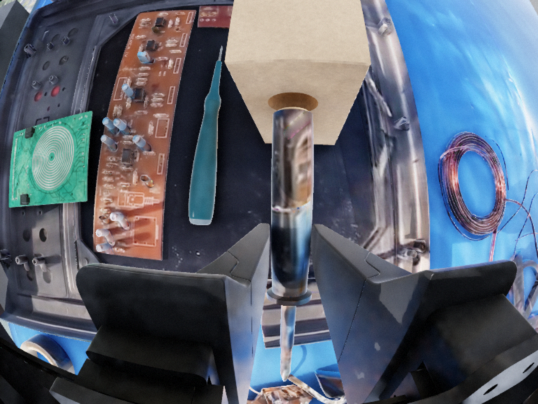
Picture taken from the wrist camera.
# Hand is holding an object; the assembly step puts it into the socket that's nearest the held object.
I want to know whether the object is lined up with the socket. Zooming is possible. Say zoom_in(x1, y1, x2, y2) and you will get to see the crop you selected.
zoom_in(200, 30, 430, 260)
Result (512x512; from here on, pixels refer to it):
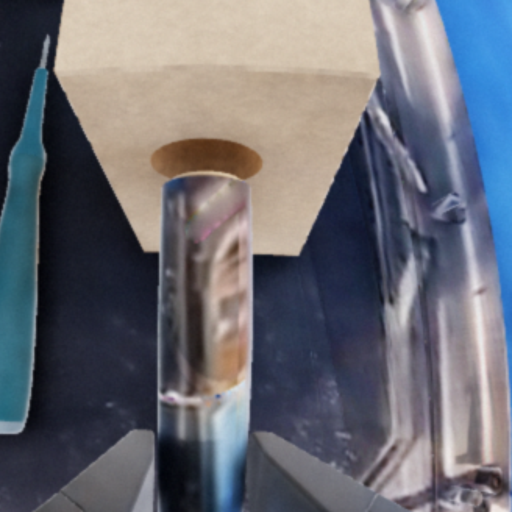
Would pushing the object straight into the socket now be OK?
Not yet. Tilt the object's back end 6° towards the camera, pivoting on its leading end. Then guide it straight in.
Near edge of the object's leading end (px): (206, 167)
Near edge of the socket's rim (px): (206, 138)
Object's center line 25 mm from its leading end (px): (205, 310)
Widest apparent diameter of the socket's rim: 113 px
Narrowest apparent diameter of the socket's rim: 46 px
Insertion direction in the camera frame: [0.04, -1.00, 0.05]
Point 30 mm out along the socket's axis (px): (202, 315)
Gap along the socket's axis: 0.36 cm
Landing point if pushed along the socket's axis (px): (206, 164)
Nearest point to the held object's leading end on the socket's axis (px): (206, 180)
